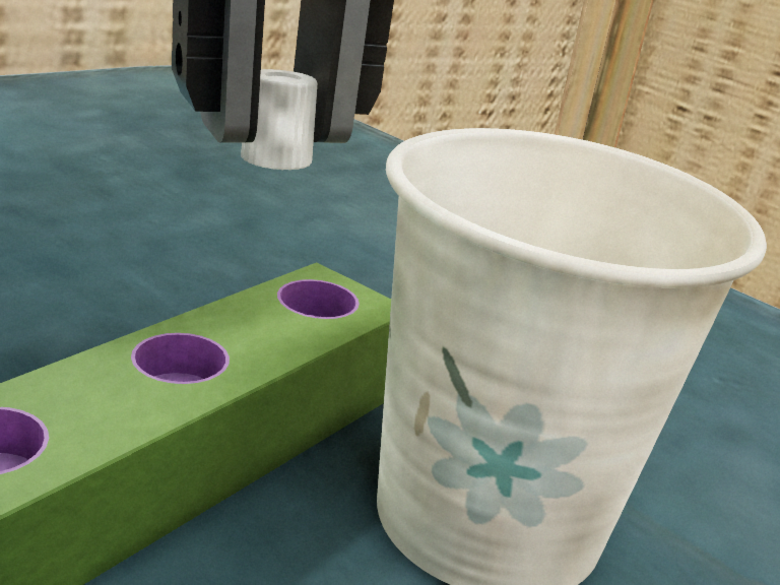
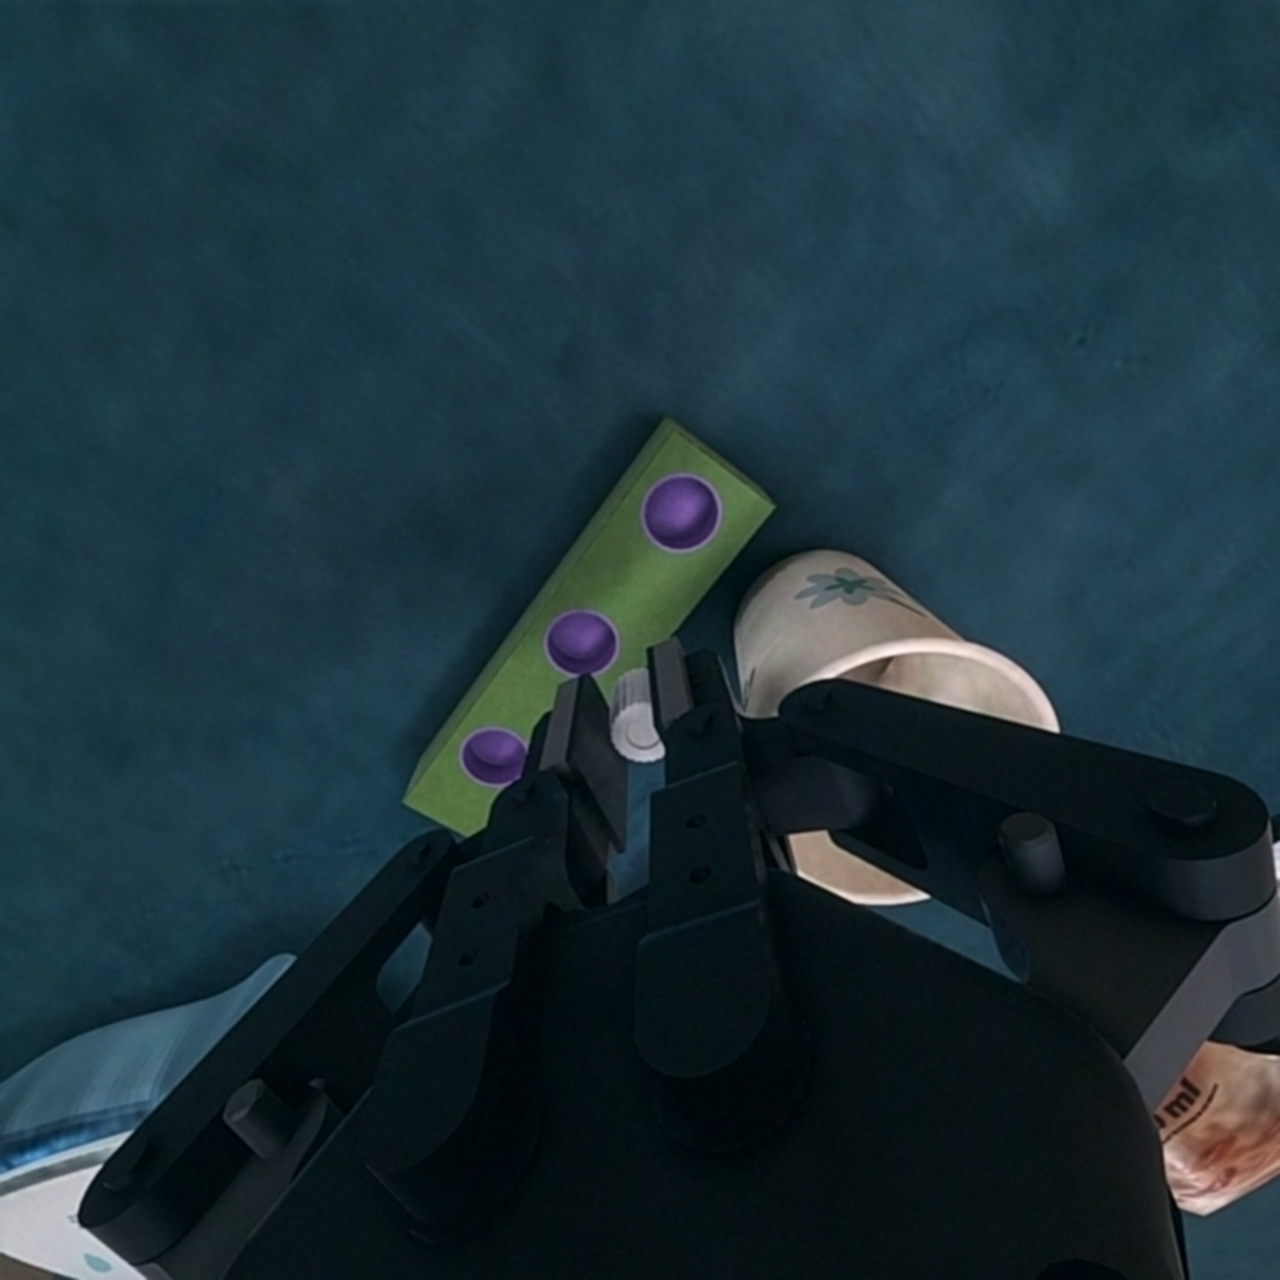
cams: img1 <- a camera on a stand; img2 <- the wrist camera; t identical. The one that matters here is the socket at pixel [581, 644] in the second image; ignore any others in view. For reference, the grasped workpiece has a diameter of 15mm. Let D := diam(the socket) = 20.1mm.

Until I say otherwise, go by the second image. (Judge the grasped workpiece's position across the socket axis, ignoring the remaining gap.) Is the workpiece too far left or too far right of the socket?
right

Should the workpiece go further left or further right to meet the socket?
left

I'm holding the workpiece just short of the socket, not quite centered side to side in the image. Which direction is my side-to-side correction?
Leftward.

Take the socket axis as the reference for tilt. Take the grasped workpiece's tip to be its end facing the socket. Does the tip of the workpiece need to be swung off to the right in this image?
No.

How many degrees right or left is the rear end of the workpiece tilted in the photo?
2° left.

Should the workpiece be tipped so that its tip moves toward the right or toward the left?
Its tip should move toward the left.

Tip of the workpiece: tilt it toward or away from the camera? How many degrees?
Toward, 4°

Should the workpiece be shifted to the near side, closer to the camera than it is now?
No

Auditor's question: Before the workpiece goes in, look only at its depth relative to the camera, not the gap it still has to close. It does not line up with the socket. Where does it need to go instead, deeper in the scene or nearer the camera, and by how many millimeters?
Deeper in the scene, 8.3 mm

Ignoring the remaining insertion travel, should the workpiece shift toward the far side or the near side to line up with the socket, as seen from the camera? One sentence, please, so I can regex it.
It should shift toward the far side.
